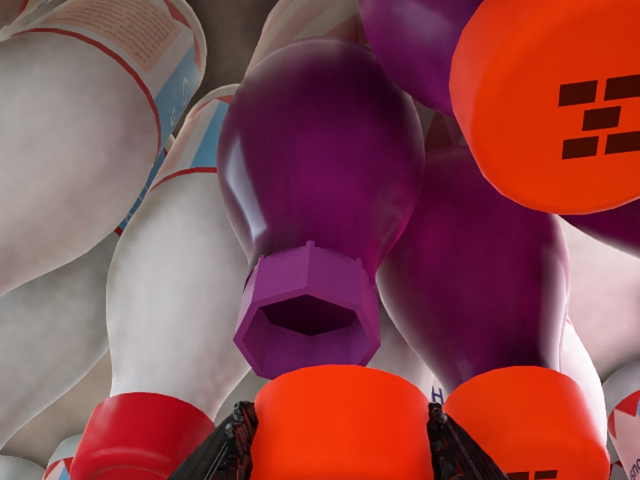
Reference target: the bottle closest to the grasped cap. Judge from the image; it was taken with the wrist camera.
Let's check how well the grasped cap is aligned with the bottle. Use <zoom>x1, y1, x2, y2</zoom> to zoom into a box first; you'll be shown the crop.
<zoom>180, 160, 500, 480</zoom>
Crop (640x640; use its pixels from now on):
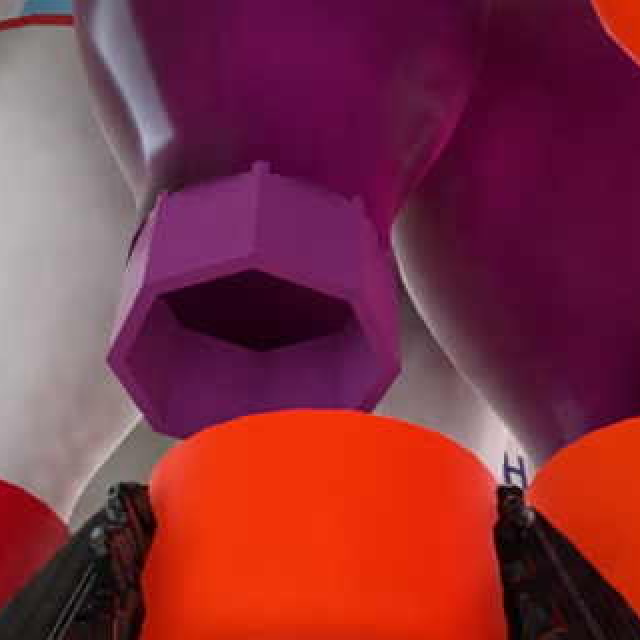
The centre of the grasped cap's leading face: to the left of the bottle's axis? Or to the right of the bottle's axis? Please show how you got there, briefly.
Leading end at [323, 508], bottle at [252, 365]
Gap along the axis ≈ 6.2 mm
Pushed straight on, it lands at [323, 450]
Its miss has a component of 74.0 px right
Scale that way ≈ 11.5 px/mm
Offset = 74.0 / 11.5 = 6.4 mm
=> right
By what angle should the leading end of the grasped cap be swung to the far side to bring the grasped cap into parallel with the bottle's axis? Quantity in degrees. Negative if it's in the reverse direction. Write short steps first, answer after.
If it were straight, the grasped cap would be seen about 54° from end-on
It's seen about 62° from end-on
Its rear end leans 62 - 54 = 8° to the far side, so its leading end points to the near side
=> 8
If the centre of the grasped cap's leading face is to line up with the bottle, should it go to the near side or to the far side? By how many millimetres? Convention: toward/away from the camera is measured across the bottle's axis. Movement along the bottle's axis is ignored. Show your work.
Leading end at [323, 508], bottle at [252, 365]
Gap along the axis ≈ 6.2 mm
Pushed straight on, it lands at [323, 450]
Its miss has a component of 81.7 px to the far side
Scale that way ≈ 7.74 px/mm
Offset = 81.7 / 7.74 = 10.6 mm
=> near side, 10.6 mm
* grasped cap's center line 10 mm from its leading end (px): [321, 625]
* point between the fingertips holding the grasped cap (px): [322, 548]
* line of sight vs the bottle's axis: 47 deg
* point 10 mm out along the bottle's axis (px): [245, 461]
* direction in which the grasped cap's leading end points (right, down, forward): [0.04, -0.70, 0.71]
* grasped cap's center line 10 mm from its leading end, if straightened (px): [323, 616]
